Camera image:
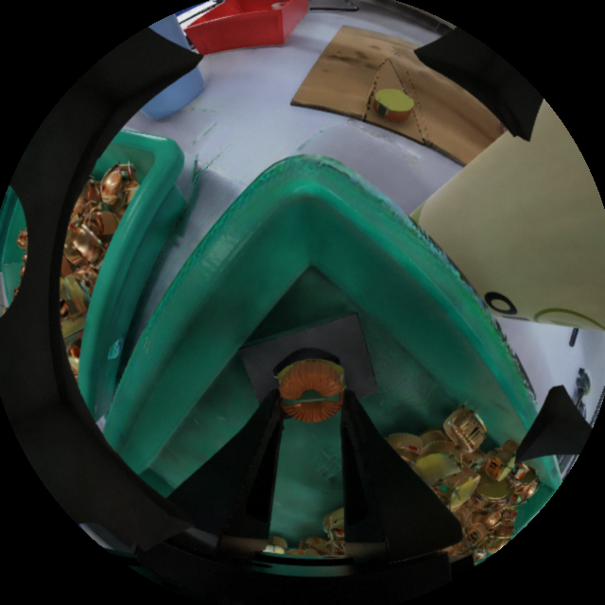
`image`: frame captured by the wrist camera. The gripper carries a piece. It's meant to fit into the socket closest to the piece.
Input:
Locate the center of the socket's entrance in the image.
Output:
(309, 376)

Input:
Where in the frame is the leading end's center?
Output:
(311, 383)

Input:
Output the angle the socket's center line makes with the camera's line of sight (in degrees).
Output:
21°

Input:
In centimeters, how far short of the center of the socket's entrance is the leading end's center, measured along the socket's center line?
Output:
0.44 cm

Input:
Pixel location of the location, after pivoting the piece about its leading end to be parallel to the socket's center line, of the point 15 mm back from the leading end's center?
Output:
(311, 395)

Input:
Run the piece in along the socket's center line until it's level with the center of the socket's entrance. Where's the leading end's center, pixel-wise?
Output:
(311, 380)

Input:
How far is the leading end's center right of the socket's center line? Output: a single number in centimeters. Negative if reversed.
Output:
0.08

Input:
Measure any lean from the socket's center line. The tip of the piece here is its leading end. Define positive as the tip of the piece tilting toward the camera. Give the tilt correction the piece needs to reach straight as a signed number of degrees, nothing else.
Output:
-9

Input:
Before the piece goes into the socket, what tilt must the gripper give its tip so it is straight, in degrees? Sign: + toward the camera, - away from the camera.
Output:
-9°

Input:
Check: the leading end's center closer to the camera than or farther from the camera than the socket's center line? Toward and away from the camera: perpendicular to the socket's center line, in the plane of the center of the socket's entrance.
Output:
farther

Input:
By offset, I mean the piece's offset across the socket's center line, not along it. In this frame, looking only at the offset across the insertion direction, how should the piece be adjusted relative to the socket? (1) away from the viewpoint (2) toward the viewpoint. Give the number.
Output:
2
